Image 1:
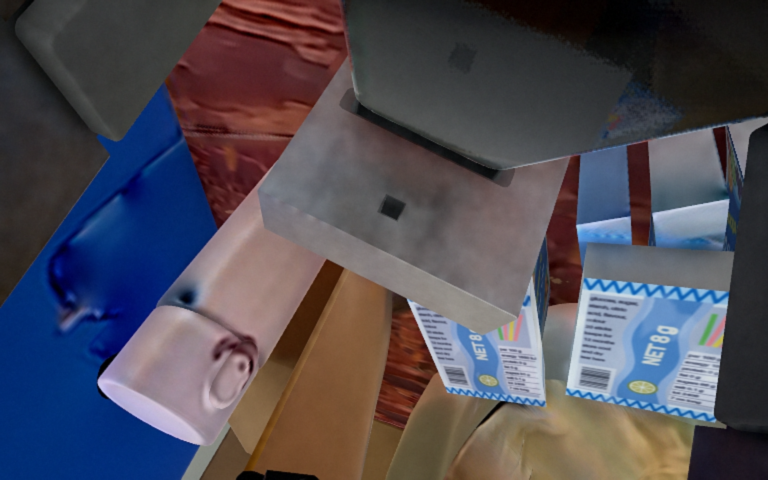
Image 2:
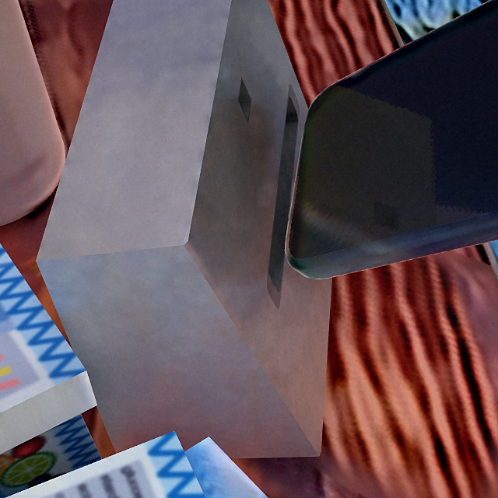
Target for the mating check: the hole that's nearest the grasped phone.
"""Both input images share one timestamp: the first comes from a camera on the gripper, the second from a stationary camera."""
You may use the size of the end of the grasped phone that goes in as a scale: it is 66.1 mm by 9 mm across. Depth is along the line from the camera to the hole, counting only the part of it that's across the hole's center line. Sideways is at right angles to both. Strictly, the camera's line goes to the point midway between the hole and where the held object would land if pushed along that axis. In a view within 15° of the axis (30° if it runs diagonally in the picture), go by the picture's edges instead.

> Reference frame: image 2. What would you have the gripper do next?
Swing the grasped phone's back end 12 degrees toward the bottom of the picture and 22 degrees further from the camera, pivoting on its leading end. Twist it 2 degrees clockwise, as seen from its back end. Then slide it straight in.
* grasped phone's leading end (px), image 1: (431, 129)
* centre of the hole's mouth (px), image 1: (427, 136)
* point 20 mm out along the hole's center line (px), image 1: (441, 106)
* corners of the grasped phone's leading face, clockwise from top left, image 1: (374, 89), (496, 149), (487, 168), (365, 109)
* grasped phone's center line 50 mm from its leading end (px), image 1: (459, 95)
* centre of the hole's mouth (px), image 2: (284, 188)
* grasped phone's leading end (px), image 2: (302, 186)
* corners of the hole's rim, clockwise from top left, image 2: (289, 92), (298, 116), (279, 295), (268, 274)
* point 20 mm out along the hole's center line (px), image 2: (351, 180)
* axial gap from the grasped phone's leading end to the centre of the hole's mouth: 5 mm
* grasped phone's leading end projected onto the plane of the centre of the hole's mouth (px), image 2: (284, 188)
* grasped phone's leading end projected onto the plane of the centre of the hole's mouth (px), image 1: (428, 137)
